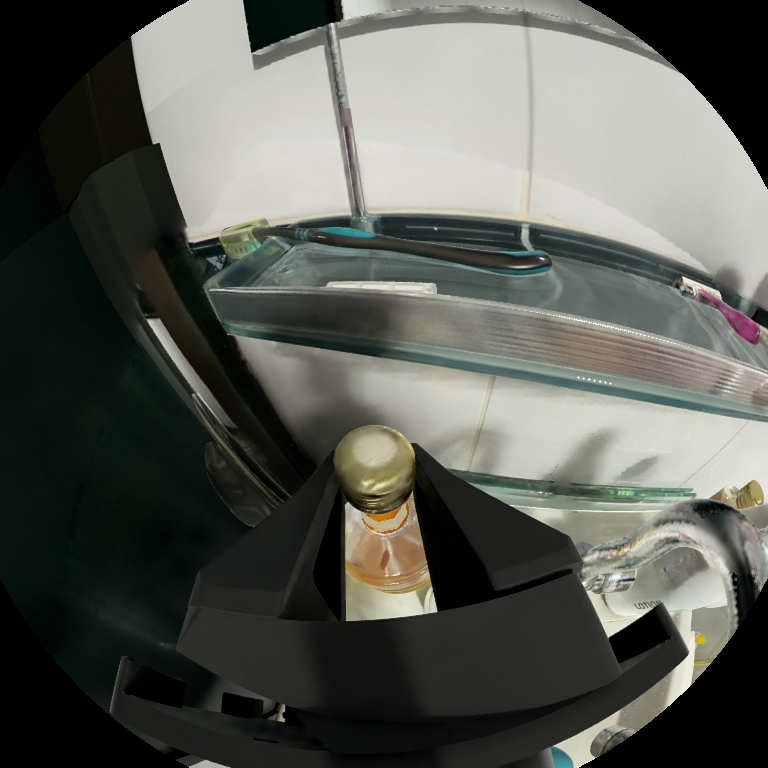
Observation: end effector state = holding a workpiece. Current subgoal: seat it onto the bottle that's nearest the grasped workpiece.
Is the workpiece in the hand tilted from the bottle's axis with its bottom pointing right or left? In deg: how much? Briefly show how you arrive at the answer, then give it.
Bottom at [377, 479]
10 mm back along its center line: [376, 469]
If it were straight, that would be at [373, 468]
The difference has a component of 2.1 px right
At about 2.8 px/mm, that's 2.1 / 2.8 = 0.8 mm
Its rear end leans asin(0.8 / 10) = 5° that way, so its bottom points left
Answer: left, 5 deg

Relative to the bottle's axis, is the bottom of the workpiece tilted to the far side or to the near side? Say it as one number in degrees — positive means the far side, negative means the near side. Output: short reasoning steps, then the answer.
If it were straight, the workpiece would be seen about 25° from end-on
It's seen about 21° from end-on
Its rear end leans 25 - 21 = 4° to the near side, so its bottom points to the far side
Answer: +4

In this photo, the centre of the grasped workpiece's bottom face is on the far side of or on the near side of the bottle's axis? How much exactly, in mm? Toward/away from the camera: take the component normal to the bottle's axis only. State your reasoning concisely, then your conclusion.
Bottom at [377, 479], bottle at [381, 501]
Gap along the axis ≈ 32.4 mm
Pushed straight on, it lands at [385, 505]
Its miss has a component of 5.0 px to the near side
Scale that way ≈ 1.9 px/mm
Offset = 5.0 / 1.9 = 2.6 mm
Answer: near side, 2.6 mm

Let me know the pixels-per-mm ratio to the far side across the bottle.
1.9
